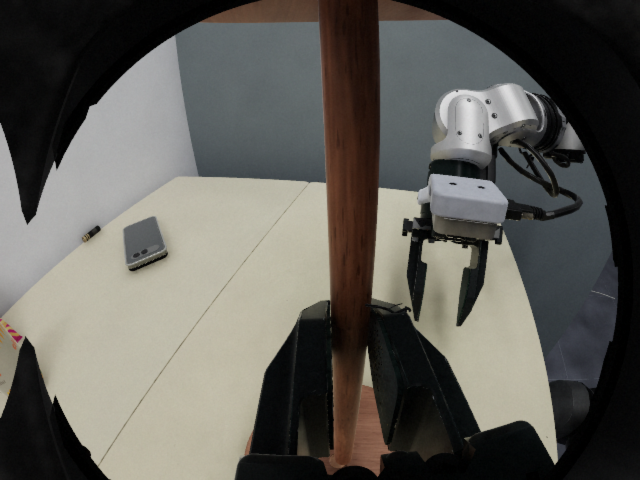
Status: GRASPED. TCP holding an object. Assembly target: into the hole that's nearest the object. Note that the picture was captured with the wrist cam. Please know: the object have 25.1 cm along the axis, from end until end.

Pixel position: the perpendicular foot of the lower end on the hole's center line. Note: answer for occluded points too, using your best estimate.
(338, 455)
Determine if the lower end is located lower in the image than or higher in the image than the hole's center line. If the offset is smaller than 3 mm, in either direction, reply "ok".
ok
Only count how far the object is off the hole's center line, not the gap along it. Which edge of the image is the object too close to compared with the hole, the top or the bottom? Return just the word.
bottom
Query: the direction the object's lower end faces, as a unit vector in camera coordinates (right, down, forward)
[0.05, 0.85, 0.52]
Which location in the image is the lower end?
(343, 457)
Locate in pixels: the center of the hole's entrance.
(338, 460)
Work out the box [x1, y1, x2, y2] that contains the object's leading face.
[334, 450, 351, 465]
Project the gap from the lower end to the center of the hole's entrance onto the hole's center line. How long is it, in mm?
Hard to tell from nearly end-on: about 5 to 30 mm. A look from the side would settle it.
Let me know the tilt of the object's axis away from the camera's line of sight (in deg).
16°
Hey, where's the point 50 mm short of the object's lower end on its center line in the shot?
(344, 434)
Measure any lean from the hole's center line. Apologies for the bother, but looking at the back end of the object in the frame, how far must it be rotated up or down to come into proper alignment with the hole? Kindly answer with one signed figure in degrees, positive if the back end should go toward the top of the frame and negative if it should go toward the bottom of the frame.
-3°
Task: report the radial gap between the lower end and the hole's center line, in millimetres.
3.9 mm
